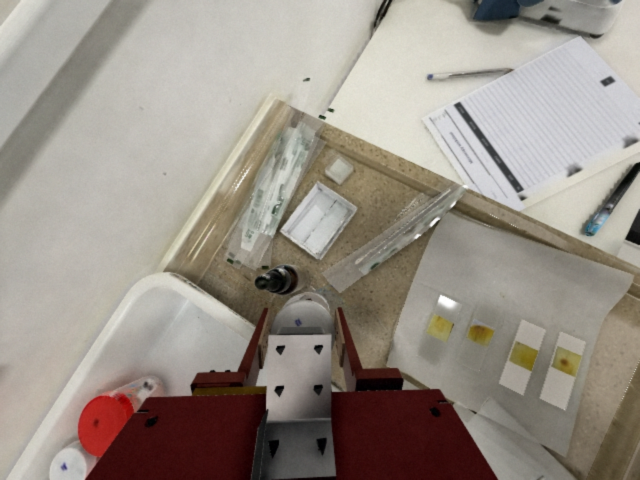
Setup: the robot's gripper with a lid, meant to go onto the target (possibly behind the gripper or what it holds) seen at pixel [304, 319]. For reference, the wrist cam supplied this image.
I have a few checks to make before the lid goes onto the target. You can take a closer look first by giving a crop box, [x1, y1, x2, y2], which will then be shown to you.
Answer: [230, 280, 370, 420]
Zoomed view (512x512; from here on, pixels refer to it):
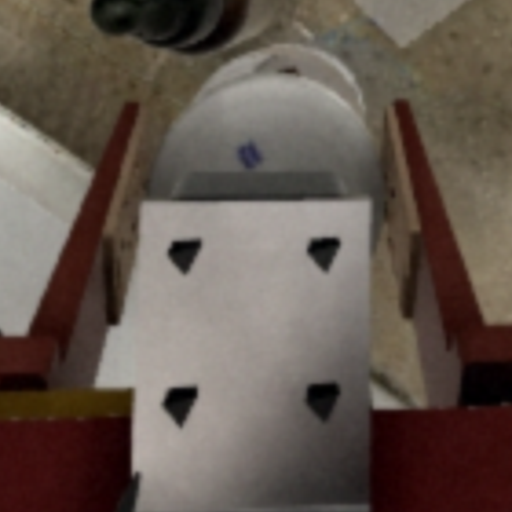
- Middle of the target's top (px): (271, 144)
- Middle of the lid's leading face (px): (267, 189)
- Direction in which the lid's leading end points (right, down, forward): [-0.06, 0.12, 0.99]
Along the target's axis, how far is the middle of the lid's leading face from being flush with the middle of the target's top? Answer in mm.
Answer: Unclear from this far: roughly 17 to 41 mm. A closer look would settle it.
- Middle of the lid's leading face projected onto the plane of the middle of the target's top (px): (287, 158)
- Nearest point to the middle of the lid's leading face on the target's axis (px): (248, 173)
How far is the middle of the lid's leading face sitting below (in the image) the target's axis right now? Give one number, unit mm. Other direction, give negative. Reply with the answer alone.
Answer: 4
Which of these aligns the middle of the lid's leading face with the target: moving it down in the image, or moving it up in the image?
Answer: Up
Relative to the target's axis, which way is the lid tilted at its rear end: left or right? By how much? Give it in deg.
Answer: Right, 10 deg
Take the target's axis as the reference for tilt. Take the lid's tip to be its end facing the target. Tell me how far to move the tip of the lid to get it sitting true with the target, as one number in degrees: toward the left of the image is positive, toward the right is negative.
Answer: -10°
